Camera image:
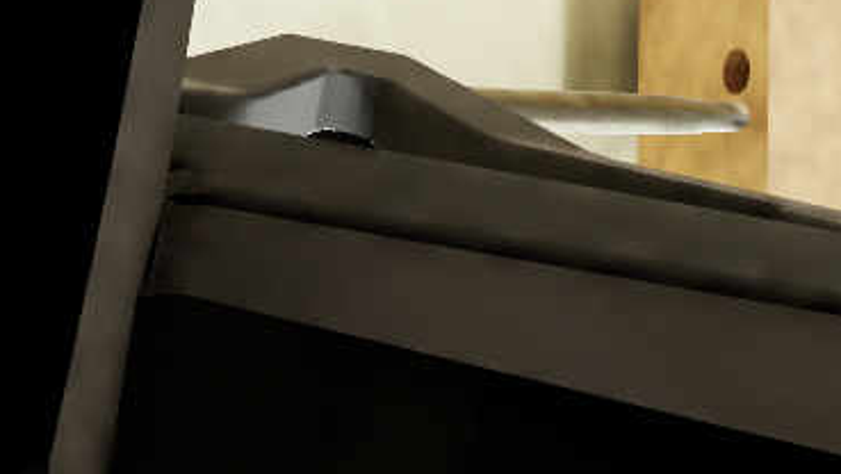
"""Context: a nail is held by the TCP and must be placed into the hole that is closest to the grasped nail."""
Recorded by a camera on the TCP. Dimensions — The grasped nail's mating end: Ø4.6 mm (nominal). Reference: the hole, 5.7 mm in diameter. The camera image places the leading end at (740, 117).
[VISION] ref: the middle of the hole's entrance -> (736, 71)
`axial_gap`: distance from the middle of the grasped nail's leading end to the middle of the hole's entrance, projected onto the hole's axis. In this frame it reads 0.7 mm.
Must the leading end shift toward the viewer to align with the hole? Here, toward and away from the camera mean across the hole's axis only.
No
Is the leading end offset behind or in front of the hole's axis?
In front
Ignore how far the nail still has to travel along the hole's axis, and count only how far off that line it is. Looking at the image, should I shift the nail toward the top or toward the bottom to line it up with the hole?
Shift it toward the top of the image.
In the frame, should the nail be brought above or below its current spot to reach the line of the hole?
Above
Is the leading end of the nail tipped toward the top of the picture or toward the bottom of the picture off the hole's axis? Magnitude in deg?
0.8 degrees up
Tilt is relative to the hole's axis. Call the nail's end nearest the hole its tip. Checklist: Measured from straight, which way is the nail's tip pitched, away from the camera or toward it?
The tip is pitched 10.4° away from the camera.
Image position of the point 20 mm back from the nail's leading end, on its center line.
(604, 112)
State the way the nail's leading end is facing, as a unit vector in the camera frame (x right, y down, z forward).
[0.90, 0.04, 0.42]
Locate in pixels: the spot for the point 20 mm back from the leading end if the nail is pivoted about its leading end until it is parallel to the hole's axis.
(587, 108)
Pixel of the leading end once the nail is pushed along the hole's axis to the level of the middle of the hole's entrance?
(745, 117)
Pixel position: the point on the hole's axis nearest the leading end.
(730, 71)
